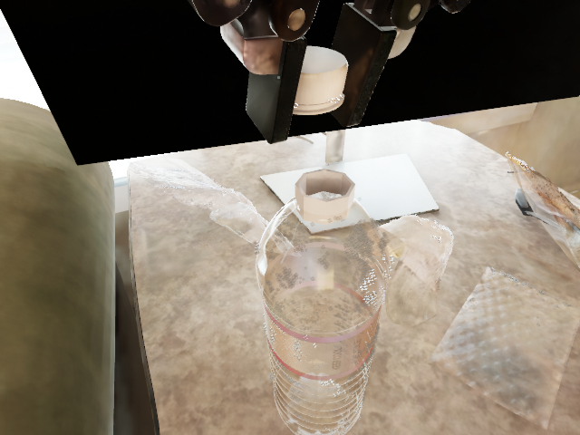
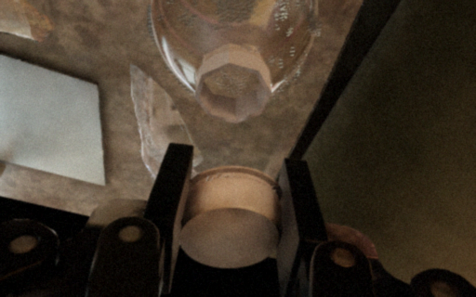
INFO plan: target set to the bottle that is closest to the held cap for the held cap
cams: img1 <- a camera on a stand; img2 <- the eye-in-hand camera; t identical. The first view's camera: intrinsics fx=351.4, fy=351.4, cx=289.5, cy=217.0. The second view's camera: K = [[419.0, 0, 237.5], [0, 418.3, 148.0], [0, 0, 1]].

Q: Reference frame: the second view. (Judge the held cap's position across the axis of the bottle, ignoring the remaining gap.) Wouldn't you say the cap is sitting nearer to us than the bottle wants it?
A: No

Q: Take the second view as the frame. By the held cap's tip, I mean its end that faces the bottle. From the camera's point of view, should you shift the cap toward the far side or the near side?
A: The near side

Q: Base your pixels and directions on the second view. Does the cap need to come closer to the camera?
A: Yes.

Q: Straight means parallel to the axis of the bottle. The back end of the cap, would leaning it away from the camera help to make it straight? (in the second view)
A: Yes
